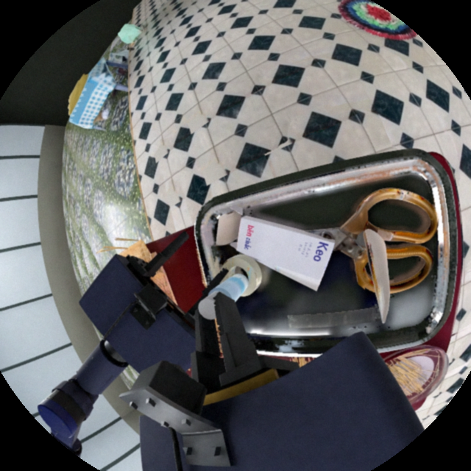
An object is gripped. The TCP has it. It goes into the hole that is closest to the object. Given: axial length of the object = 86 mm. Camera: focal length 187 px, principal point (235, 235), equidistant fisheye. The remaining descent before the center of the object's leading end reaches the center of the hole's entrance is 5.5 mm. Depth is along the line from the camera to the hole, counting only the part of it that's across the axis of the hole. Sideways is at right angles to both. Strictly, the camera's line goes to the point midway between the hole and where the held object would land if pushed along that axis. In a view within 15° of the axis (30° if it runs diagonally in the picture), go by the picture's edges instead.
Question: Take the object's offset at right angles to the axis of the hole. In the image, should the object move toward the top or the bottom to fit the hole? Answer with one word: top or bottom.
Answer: top

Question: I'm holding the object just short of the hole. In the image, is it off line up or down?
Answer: down
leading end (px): (239, 282)

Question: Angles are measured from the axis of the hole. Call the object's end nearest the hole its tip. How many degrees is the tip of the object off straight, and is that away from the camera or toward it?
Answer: 15°, away from the camera
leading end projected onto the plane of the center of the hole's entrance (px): (241, 280)
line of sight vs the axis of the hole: 35°
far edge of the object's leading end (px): (232, 287)
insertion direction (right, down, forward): [0.48, -0.14, 0.87]
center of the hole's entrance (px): (238, 277)
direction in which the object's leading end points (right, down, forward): [0.27, 0.00, 0.96]
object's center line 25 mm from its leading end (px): (232, 288)
